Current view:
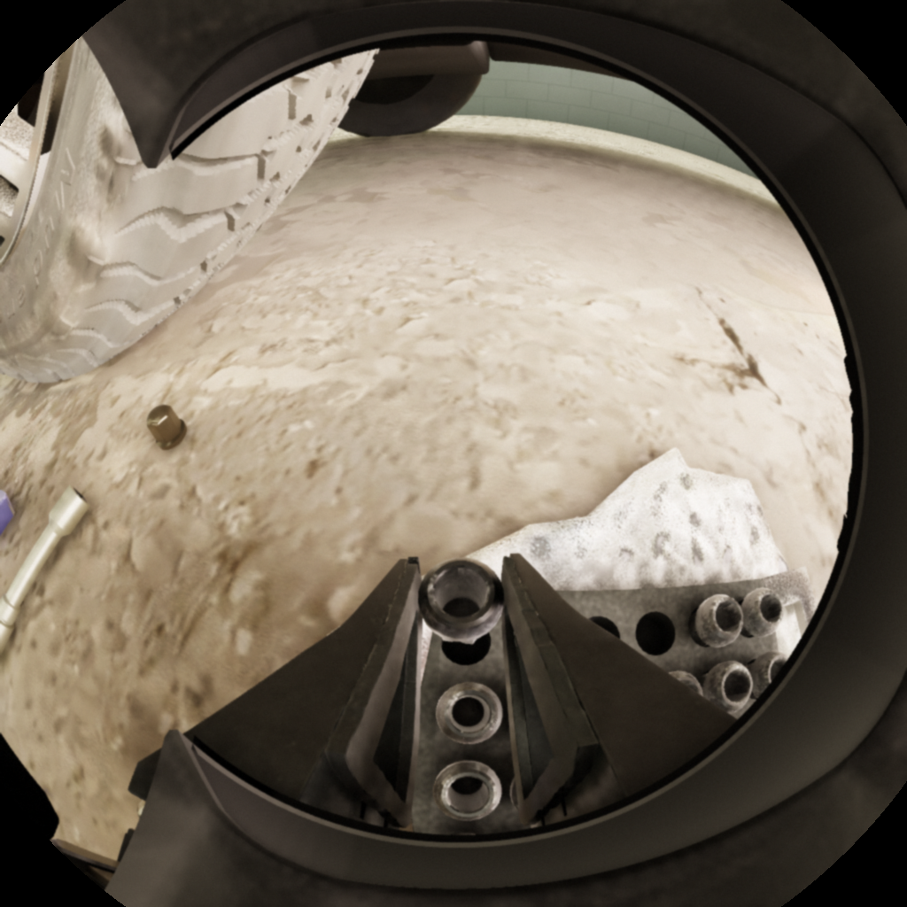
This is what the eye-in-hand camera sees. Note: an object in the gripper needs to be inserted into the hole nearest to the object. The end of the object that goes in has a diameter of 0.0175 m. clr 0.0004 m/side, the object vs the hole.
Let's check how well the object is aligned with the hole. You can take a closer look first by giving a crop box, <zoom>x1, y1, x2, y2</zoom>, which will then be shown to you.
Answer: <zoom>390, 580, 510, 700</zoom>
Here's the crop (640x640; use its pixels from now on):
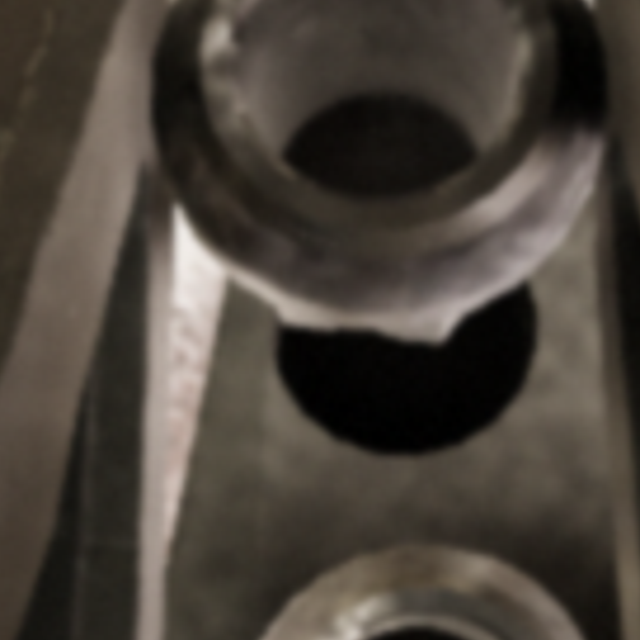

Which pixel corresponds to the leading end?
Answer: (380, 208)

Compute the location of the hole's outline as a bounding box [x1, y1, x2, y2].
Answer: [270, 201, 537, 454]

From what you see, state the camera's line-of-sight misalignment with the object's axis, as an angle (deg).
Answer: 14°

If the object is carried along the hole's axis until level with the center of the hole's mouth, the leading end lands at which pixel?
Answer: (374, 295)

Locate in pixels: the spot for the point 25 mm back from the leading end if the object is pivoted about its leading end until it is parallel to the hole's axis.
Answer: (387, 88)

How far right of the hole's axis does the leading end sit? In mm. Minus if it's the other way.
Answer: -2

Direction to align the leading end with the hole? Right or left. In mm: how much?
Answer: Right, 2 mm

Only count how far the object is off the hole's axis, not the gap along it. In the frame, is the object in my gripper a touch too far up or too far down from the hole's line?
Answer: up

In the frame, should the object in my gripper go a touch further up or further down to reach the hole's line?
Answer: down

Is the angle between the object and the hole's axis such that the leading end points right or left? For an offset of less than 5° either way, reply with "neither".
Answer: neither
